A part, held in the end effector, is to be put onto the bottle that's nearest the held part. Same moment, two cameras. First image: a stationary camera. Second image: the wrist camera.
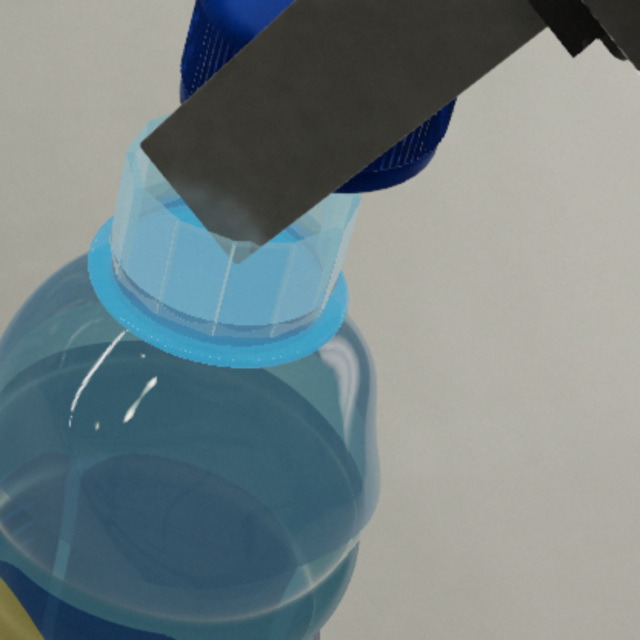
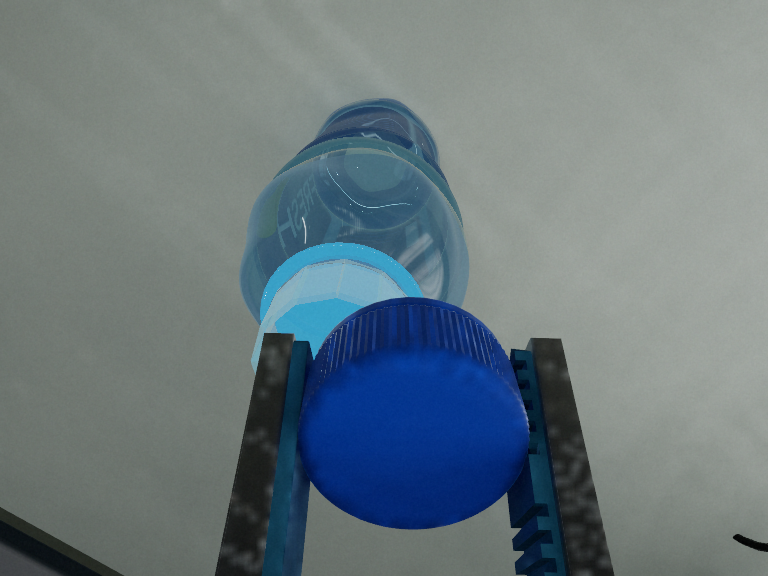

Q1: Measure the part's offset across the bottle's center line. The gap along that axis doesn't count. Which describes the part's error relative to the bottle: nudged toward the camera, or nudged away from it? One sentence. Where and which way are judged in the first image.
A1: It's nudged away from the camera.
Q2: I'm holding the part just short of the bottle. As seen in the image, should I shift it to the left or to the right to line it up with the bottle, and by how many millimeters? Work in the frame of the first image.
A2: To the left, 7.1 mm
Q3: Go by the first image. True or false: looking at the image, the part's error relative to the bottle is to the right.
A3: True
